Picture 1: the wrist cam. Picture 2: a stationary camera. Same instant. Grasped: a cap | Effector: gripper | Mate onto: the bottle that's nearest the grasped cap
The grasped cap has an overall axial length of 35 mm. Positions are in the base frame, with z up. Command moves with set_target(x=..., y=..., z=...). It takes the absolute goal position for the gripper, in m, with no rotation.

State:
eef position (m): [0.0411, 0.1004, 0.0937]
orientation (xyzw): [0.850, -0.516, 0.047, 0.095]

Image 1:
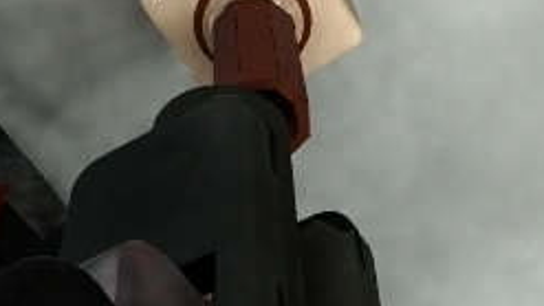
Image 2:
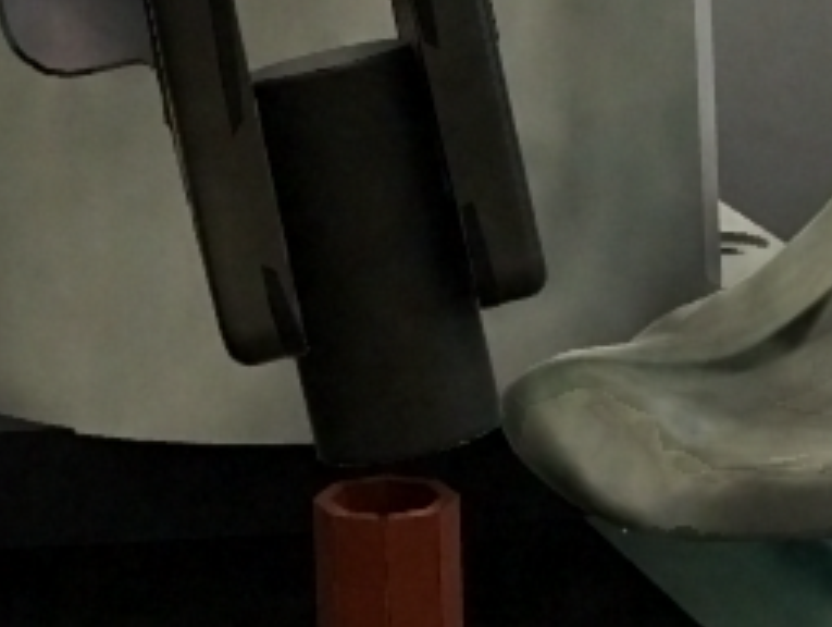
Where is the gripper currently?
[0.0411, 0.1004, 0.0937]
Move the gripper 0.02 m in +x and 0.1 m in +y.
set_target(x=0.0611, y=0.2004, z=0.0937)
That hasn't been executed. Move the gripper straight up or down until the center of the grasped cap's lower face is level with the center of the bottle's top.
set_target(x=0.0411, y=0.1004, z=0.0899)
